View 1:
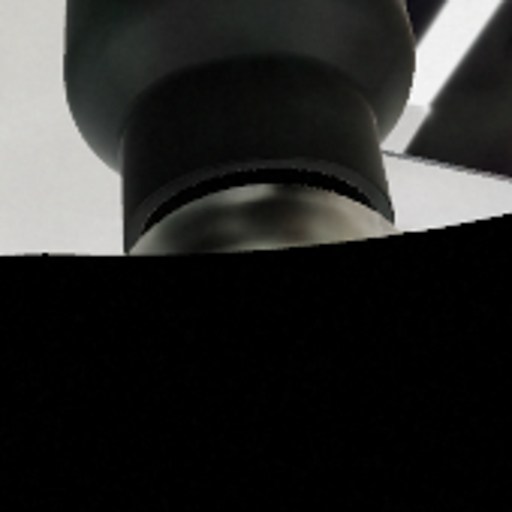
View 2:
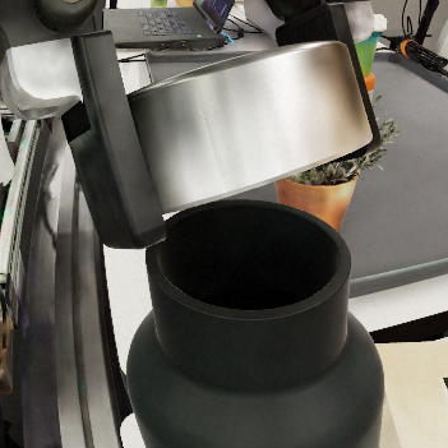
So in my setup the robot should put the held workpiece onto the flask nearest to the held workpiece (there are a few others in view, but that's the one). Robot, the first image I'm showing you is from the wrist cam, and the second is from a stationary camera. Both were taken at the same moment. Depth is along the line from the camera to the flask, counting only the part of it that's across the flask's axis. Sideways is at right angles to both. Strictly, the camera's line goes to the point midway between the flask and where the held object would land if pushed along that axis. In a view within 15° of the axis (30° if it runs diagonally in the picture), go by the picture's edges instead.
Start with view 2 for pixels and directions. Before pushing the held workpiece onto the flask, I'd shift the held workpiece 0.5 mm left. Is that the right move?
No. Swing the held workpiece's back end 19 degrees right and 22 degrees to the near side, pivoting on its leading end. Then make that move, and slide it straight on.
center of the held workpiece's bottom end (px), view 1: (272, 332)
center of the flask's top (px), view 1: (259, 241)
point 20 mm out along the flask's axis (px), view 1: (271, 340)
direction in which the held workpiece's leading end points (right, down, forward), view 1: [0.03, -0.27, 0.96]
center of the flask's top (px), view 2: (247, 249)
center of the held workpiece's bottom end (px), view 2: (250, 177)
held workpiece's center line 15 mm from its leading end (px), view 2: (230, 109)
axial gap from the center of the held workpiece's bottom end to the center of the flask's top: 18.5 mm
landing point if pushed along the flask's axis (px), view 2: (250, 249)
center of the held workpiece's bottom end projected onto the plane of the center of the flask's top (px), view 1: (262, 242)
